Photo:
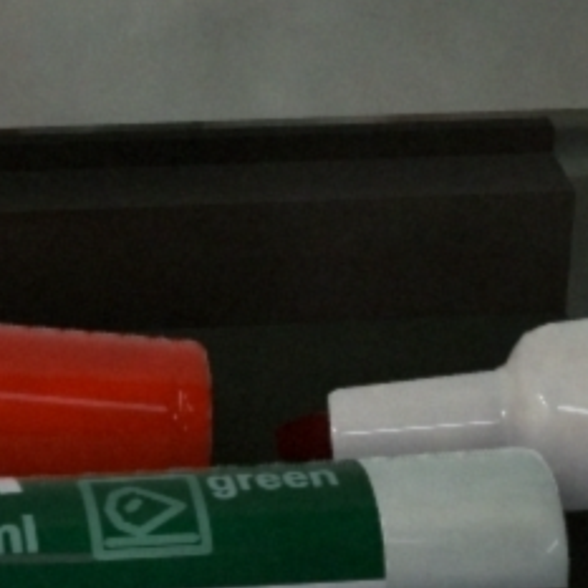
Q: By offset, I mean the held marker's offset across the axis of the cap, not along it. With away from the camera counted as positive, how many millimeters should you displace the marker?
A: -2.6 mm
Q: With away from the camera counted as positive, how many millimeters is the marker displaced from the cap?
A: 2.6 mm
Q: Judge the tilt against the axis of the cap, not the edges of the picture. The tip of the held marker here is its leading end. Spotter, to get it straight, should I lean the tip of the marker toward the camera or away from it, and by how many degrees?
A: Toward the camera, 11°
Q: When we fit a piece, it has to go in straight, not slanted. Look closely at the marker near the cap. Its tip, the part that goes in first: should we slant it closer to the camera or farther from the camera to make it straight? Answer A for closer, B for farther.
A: A
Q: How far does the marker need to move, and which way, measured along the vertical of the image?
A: 1.3 mm toward the top
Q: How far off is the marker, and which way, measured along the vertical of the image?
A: 1.3 mm toward the bottom
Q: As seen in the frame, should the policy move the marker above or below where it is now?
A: Above
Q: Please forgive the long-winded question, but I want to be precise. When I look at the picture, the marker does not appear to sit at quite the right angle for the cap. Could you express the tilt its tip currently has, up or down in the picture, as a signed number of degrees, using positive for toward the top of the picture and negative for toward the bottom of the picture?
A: -6°
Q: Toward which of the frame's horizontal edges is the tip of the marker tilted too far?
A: Toward the bottom edge
